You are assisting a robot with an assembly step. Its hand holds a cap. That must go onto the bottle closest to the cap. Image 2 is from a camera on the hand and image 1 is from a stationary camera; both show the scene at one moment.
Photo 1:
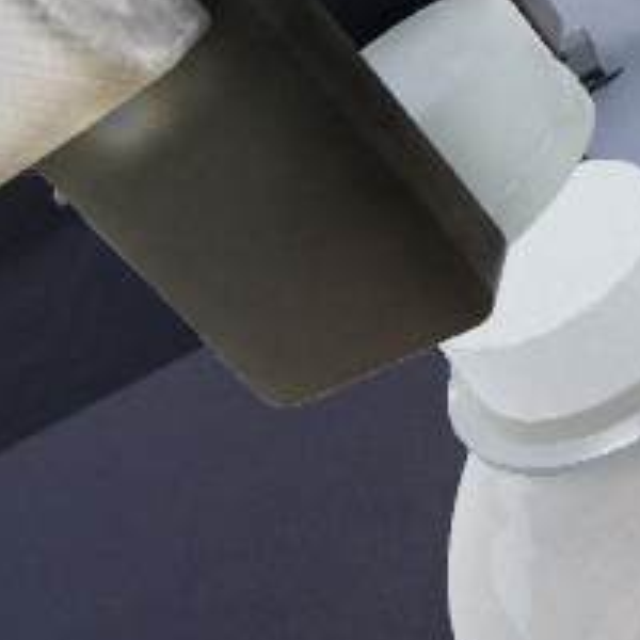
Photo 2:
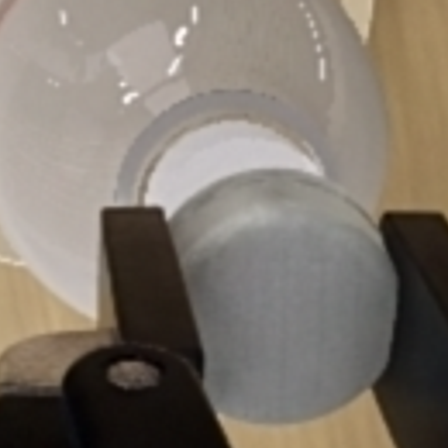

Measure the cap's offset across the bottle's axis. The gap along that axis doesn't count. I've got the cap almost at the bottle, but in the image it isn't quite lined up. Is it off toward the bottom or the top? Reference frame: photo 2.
bottom
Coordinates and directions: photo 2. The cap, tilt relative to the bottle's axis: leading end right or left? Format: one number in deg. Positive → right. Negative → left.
3
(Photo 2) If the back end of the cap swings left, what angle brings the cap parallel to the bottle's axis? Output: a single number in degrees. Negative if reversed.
-3
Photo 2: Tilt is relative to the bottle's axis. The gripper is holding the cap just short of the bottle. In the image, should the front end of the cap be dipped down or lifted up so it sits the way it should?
down
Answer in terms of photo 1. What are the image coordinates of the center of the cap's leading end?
x=447, y=207
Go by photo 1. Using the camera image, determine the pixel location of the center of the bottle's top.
x=534, y=249
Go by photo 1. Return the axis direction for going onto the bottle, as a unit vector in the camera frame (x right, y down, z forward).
[0.54, 0.66, 0.53]
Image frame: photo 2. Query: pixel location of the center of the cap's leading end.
x=266, y=278
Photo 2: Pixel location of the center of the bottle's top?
x=245, y=227
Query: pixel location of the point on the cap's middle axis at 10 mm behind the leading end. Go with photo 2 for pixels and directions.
x=280, y=318
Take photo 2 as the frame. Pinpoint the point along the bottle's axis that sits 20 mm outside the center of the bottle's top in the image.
x=283, y=281
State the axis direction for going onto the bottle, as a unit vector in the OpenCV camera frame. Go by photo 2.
[-0.07, -0.24, 0.97]
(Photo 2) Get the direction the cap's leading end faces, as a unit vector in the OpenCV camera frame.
[-0.02, -0.37, 0.93]
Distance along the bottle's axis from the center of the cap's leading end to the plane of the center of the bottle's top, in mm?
7.5 mm
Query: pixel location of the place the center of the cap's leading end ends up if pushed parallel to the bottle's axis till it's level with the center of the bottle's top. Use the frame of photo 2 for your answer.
x=253, y=258
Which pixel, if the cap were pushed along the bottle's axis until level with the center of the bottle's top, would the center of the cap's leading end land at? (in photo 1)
x=491, y=272
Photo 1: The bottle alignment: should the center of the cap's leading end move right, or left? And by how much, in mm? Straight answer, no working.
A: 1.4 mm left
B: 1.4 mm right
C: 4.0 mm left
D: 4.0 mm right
D
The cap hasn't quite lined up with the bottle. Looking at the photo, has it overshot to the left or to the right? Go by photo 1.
It has overshot to the left.
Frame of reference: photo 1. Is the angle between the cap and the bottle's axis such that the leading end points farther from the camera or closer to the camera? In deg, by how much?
Closer, 6 degrees
